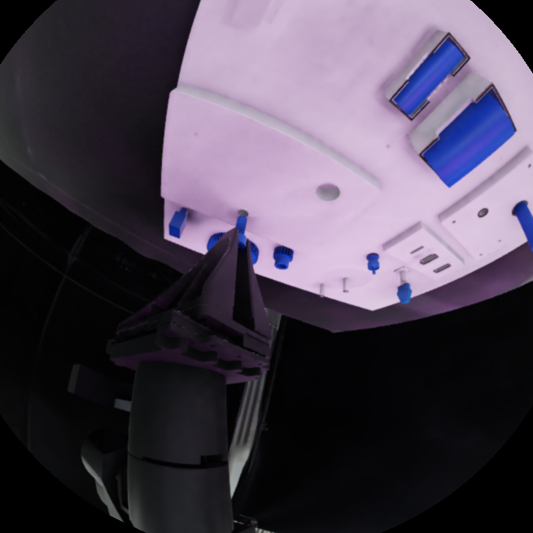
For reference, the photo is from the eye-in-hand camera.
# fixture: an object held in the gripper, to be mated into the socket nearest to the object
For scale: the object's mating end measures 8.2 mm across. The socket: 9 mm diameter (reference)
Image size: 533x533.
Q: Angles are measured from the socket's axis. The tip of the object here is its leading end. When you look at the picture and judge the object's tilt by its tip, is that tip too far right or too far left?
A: The tip is too far left.
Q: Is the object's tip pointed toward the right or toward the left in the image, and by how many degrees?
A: Toward the left, 5°
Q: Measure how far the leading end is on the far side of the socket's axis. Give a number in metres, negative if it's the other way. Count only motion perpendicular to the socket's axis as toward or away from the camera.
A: 0.0030
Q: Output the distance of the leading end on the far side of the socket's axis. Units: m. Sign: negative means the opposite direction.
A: 0.0030
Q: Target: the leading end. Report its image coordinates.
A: [242, 218]
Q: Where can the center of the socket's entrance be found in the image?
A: [242, 213]
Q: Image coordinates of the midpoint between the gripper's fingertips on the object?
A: [236, 236]
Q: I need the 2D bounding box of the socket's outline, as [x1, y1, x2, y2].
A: [237, 209, 248, 216]
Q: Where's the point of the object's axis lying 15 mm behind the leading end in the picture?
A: [239, 232]
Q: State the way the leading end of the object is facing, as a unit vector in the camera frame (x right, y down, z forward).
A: [0.08, -0.79, 0.61]
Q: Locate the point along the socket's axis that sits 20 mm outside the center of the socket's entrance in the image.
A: [236, 232]
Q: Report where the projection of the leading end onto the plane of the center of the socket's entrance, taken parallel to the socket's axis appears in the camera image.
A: [243, 215]
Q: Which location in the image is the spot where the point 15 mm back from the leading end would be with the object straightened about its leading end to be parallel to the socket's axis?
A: [237, 233]
